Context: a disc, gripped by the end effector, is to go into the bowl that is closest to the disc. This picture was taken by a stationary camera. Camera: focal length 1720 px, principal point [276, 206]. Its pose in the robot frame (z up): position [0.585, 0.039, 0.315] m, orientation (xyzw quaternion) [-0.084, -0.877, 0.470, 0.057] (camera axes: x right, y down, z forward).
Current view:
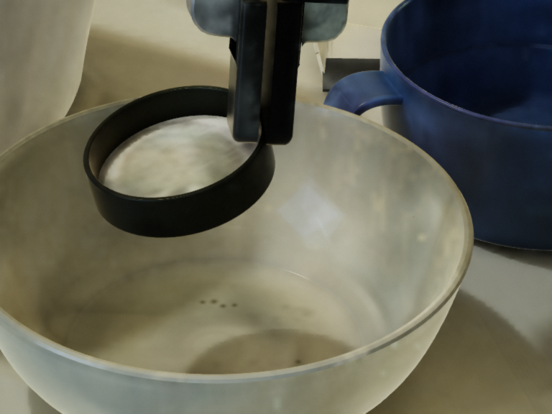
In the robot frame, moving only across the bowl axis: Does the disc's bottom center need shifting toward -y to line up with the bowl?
yes
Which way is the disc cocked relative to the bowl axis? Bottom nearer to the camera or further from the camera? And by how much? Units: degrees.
5° further
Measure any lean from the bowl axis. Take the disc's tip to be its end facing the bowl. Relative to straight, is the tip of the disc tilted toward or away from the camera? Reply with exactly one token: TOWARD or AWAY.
AWAY
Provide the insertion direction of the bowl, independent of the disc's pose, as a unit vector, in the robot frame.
[0.00, 0.00, -1.00]
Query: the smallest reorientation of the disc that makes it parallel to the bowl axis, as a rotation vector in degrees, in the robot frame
[3, -12, 0]
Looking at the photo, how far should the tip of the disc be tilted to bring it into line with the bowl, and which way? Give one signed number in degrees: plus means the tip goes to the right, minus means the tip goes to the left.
-12°
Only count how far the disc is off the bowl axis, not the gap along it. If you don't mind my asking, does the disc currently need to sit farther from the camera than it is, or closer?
farther
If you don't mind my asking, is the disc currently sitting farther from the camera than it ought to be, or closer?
closer
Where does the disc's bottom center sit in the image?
[184, 178]
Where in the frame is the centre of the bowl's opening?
[215, 217]
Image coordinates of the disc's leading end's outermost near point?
[186, 237]
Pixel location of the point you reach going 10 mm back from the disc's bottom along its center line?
[176, 149]
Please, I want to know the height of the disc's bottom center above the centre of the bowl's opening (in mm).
14.0
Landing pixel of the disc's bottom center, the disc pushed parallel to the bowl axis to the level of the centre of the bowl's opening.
[185, 222]
